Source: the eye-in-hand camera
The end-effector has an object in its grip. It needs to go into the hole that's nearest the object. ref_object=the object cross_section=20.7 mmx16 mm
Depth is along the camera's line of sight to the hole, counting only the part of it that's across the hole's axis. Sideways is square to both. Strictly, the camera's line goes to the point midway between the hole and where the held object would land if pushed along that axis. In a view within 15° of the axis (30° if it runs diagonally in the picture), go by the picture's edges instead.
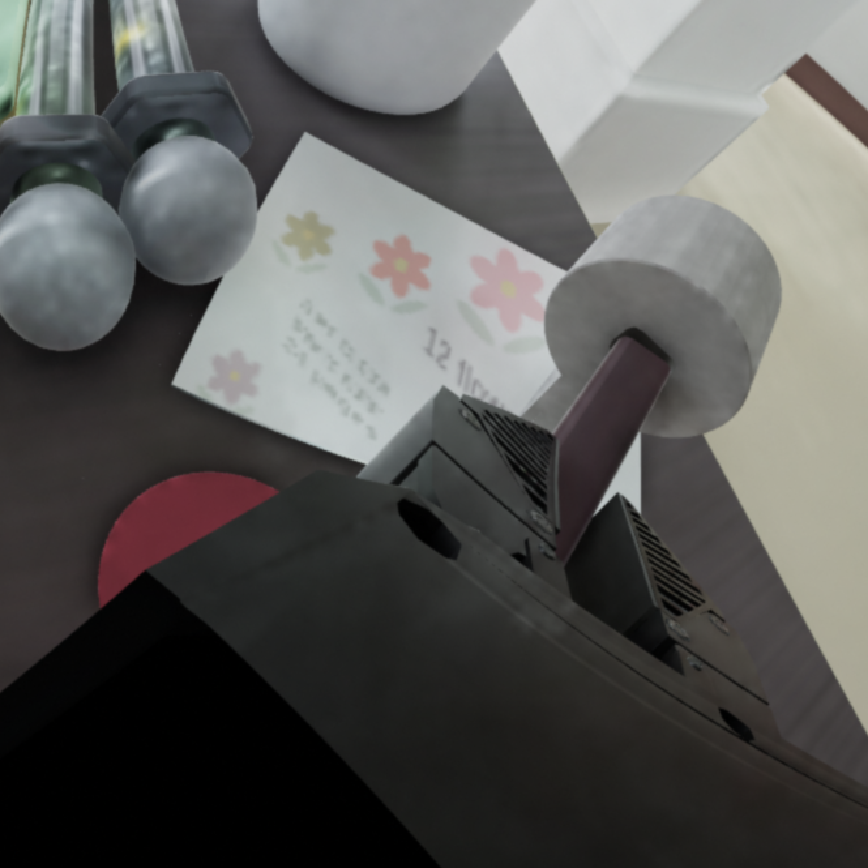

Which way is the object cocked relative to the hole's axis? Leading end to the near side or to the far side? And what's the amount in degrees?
far side, 7°

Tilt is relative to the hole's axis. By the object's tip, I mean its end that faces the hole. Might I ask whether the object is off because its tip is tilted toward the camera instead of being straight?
No
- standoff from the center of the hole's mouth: 5.6 mm

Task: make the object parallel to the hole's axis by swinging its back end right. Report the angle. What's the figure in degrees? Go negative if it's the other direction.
0

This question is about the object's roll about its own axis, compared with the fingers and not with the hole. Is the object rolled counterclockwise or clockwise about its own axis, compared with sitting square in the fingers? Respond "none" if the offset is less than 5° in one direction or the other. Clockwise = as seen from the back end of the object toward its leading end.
counterclockwise
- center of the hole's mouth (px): (642, 356)
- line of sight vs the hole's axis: 44°

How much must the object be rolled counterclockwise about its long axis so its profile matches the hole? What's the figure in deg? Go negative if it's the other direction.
-11

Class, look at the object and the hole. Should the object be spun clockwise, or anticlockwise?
clockwise
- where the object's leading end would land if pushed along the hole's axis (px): (643, 355)
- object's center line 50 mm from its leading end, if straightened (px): (571, 469)
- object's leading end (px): (637, 365)

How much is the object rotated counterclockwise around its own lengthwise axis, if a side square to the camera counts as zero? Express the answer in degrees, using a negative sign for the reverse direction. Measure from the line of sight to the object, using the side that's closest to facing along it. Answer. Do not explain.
-6
